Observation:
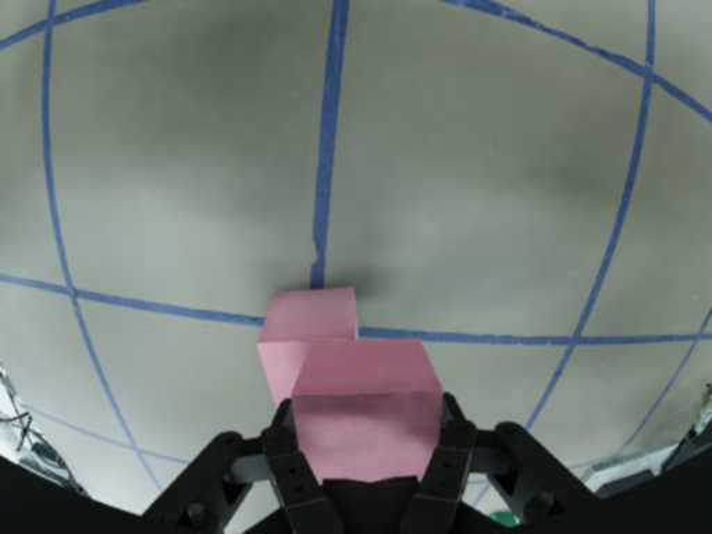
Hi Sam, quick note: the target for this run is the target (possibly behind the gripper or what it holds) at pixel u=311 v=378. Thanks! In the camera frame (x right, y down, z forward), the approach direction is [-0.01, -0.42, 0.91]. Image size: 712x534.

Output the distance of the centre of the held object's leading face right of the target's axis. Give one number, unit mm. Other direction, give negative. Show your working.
Leading end at [366, 386], target at [311, 378]
Gap along the axis ≈ 17.2 mm
Pushed straight on, it lands at [365, 366]
Its miss has a component of 53.7 px right
Scale that way ≈ 1.65 px/mm
Offset = 53.7 / 1.65 = 32.5 mm
Answer: 32.5
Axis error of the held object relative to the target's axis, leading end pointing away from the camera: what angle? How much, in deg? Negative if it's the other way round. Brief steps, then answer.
If it were straight, the held object would be seen about 45° from end-on
It's seen about 29° from end-on
Its tail end leans 45 - 29 = 16° closer to the camera, so its leading end points farther from the camera
Answer: 16
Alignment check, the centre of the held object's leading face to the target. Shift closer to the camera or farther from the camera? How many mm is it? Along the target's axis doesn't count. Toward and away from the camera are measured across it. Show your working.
Leading end at [366, 386], target at [311, 378]
Gap along the axis ≈ 17.2 mm
Pushed straight on, it lands at [365, 366]
Its miss has a component of 14.4 px closer to the camera
Scale that way ≈ 1.19 px/mm
Offset = 14.4 / 1.19 = 12.1 mm
Answer: 12.1 mm farther
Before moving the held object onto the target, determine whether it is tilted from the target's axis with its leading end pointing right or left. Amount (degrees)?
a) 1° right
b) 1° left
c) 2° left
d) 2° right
d
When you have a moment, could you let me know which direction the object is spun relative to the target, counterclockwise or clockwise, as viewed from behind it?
Clockwise
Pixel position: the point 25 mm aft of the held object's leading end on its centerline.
[367, 410]
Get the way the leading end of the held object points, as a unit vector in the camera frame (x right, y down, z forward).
[0.01, -0.15, 0.99]
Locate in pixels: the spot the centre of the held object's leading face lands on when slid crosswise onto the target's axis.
[309, 398]
